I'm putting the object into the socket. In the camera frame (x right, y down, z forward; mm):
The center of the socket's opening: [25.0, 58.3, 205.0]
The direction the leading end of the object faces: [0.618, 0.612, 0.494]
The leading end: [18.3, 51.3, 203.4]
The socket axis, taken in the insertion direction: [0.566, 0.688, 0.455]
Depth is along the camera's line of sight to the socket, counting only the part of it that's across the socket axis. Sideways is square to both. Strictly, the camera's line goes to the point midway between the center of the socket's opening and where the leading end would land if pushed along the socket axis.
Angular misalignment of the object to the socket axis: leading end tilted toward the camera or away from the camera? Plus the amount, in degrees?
Away, 2°

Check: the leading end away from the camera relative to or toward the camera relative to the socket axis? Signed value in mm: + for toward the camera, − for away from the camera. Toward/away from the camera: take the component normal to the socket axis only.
-3.0

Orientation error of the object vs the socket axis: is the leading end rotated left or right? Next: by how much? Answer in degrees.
Right, 5°

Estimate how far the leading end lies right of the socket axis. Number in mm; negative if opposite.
-0.3
